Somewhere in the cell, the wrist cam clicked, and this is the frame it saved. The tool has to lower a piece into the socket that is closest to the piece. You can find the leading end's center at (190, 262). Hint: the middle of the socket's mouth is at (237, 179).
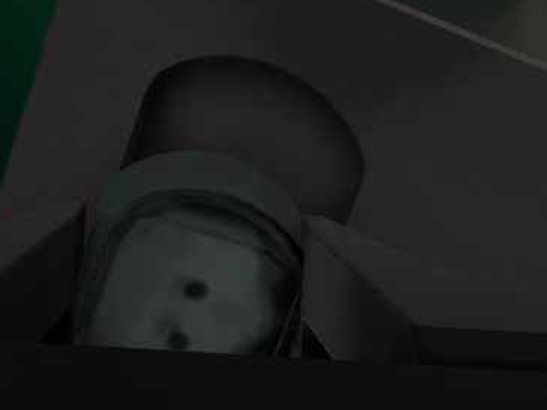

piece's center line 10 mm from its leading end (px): (188, 300)
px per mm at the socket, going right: 7.8
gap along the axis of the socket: 19 mm
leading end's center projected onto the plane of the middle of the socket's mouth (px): (235, 193)
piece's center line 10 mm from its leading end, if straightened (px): (163, 304)
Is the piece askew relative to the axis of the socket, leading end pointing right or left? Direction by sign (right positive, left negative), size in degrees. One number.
-15
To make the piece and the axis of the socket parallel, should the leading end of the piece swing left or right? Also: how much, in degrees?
right, 15°
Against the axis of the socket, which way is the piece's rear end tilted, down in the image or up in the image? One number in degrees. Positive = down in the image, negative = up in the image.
-4
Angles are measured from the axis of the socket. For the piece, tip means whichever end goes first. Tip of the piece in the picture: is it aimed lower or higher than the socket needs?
lower
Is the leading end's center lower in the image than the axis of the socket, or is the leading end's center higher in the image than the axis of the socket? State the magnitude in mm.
lower, 2 mm
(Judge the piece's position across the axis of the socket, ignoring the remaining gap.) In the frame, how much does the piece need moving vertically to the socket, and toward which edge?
2 mm, toward the top edge
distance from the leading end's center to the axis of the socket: 2 mm
